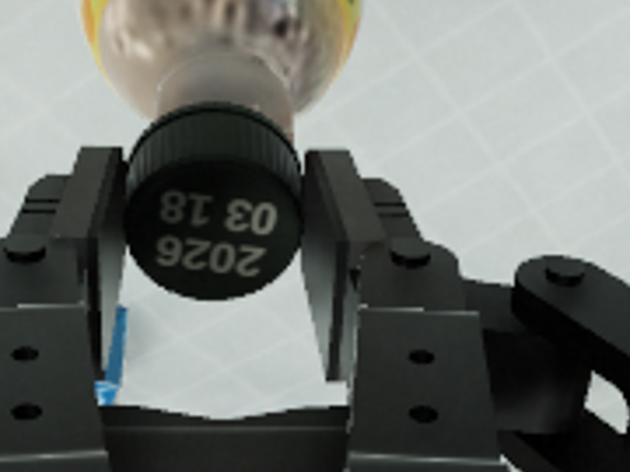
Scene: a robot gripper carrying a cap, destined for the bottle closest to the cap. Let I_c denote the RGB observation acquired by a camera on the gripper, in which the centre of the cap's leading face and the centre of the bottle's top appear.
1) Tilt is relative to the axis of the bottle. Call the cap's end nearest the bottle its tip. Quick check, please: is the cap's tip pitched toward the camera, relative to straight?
No

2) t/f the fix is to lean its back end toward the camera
false

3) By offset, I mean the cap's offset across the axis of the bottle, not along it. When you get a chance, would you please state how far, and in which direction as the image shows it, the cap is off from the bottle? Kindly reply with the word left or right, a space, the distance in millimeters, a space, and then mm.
left 2.0 mm

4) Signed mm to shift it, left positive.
-2.0 mm

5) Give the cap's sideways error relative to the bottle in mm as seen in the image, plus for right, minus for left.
-2.0 mm
